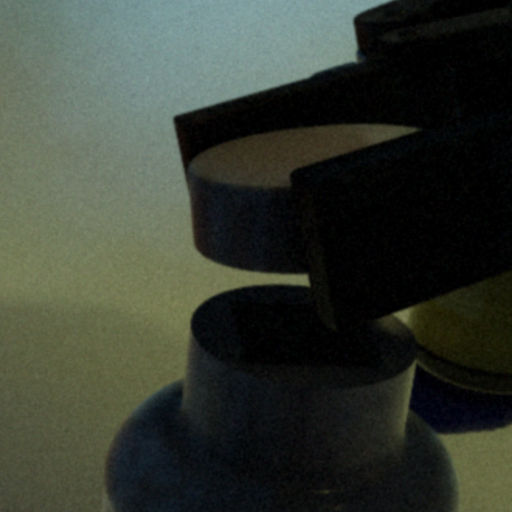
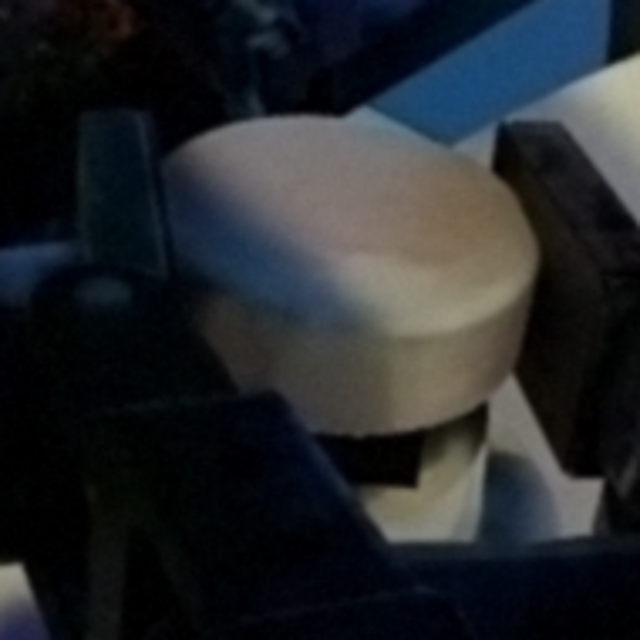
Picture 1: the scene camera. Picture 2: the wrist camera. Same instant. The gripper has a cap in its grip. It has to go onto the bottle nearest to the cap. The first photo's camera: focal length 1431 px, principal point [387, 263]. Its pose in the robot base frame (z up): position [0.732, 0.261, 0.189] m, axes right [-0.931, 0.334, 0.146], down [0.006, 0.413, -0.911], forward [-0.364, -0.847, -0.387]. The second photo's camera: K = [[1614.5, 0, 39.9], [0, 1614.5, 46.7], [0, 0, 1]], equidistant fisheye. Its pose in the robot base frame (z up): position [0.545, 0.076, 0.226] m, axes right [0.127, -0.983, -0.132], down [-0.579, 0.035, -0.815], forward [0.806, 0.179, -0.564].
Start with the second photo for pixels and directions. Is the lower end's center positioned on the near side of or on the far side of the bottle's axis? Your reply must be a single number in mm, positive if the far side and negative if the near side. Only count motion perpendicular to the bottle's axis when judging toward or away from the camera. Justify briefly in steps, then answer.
The second photo: lower end at [327, 312], bottle at [330, 408]
The first photo: lower end at [329, 233], bottle at [305, 332]
Let g be the gap along the axis, d the offset away from the second photo's camera, and s the offset to the right in the second photo
s ≈ -0.1 mm
In the second photo it looks 9.8 mm out along the axis: 0.67 g + 0.74 d = 9.8
In the first photo it looks 15.1 mm out along the axis: 0.9 g - 0.15 d + 0.41 s = 15.1
Solving: g = 16.5 mm, d = -1.7 mm
So: -1.7

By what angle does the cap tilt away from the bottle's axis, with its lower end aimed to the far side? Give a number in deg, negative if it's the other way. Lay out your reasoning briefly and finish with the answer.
If it were straight, the cap would be seen about 45° from end-on
It's seen about 55° from end-on
Its rear end leans 55 - 45 = 10° to the far side, so its lower end points to the near side
So: -10

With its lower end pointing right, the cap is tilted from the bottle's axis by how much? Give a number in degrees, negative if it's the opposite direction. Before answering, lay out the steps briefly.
Lower end at [327, 312]
10 mm back along its center line: [342, 229]
If it were straight, that would be at [326, 239]
The difference has a component of 16.1 px right
At about 10.15 px/mm, that's 16.1 / 10.15 = 1.6 mm
Its rear end leans asin(1.6 / 10) = 9° that way, so its lower end points left
So: -9

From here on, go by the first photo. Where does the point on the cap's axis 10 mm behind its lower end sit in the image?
[324, 167]

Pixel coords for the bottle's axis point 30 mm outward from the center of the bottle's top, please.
[330, 147]

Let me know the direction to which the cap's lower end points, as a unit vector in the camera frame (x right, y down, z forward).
[0.06, 0.95, 0.30]

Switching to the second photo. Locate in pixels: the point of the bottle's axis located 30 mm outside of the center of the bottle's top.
[326, 201]

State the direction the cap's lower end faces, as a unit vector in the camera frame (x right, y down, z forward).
[-0.05, 0.89, 0.45]

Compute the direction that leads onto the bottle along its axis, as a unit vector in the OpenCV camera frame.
[0.13, 0.81, 0.56]

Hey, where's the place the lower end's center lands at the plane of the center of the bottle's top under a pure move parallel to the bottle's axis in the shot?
[329, 419]

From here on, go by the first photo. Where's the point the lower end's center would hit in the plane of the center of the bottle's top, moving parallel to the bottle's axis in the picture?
[315, 332]

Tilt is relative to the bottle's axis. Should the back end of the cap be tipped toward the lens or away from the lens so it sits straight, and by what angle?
Toward the lens, 5°
